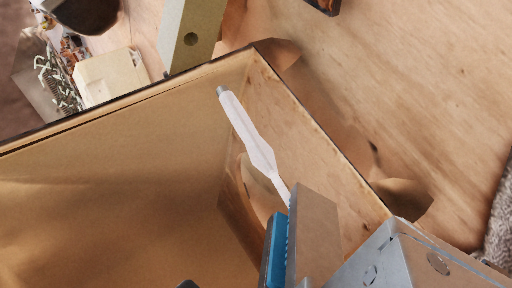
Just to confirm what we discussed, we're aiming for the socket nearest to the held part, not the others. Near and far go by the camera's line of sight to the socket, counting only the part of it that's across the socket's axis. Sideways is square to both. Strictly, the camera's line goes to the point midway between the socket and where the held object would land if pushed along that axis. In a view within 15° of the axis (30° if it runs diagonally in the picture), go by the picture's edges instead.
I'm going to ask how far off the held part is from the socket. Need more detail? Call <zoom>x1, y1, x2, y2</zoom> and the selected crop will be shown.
<zoom>150, 10, 280, 140</zoom>
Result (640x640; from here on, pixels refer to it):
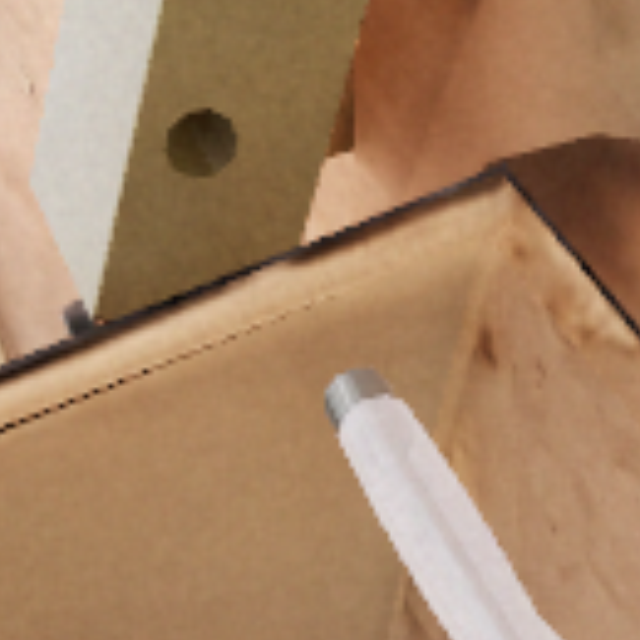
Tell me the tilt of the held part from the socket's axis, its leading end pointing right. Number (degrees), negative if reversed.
0
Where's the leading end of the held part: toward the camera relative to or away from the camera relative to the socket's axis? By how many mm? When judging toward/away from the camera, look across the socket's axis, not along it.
Away, 1 mm
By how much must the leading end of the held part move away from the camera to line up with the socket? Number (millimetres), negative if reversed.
-1
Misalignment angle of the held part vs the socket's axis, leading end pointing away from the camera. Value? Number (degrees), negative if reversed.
-4
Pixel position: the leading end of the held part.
(354, 393)
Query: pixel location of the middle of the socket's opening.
(201, 144)
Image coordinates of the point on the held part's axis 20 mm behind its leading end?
(411, 487)
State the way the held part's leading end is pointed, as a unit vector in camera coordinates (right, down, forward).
[-0.40, -0.66, 0.63]
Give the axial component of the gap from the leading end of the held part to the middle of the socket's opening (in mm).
71 mm
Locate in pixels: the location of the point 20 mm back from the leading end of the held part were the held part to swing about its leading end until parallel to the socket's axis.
(405, 480)
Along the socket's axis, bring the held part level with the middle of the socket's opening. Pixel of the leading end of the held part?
(208, 147)
